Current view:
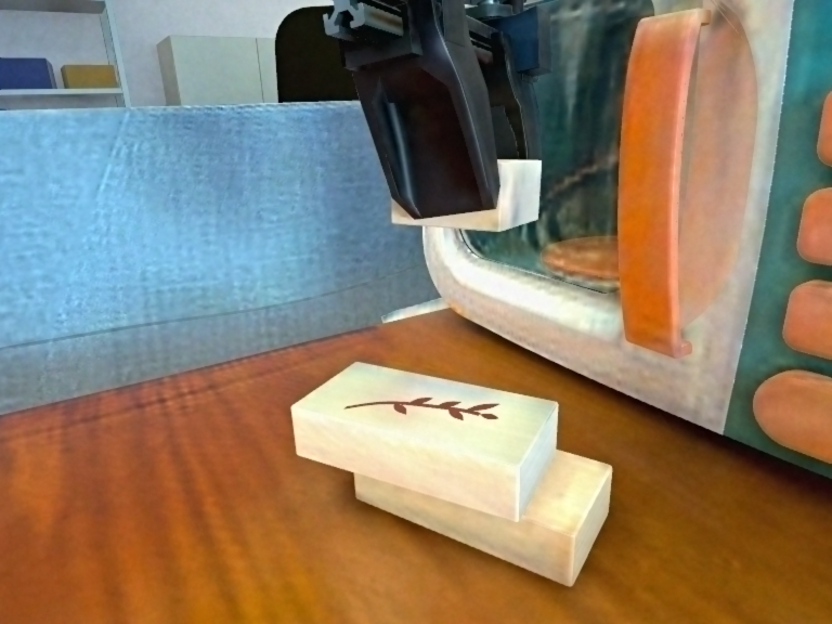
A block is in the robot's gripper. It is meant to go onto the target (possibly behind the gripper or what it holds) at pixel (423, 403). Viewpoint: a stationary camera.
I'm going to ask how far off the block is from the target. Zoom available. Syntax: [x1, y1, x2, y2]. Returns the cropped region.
[230, 110, 740, 620]
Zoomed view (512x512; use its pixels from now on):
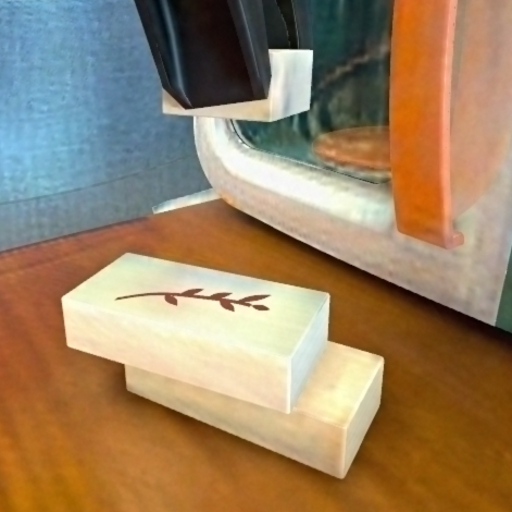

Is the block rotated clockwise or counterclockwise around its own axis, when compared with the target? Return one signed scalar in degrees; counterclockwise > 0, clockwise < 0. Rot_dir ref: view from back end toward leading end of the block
-2

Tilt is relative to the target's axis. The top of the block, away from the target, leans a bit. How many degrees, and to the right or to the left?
2° to the right

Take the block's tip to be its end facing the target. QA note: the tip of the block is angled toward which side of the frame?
Left

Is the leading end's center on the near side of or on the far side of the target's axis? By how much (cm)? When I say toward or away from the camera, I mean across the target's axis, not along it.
far side, 2.4 cm

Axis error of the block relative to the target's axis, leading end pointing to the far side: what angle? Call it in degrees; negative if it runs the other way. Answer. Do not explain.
-4

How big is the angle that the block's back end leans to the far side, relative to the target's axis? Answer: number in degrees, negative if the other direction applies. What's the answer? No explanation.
4

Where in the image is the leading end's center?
(238, 111)

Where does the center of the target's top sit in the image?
(194, 294)

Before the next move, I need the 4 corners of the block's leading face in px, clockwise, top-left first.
(161, 113), (212, 103), (310, 109), (271, 122)

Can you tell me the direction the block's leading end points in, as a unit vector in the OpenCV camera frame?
[0.00, 0.96, 0.28]

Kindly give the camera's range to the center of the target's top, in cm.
14.6 cm

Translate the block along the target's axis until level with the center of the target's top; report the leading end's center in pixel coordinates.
(239, 253)
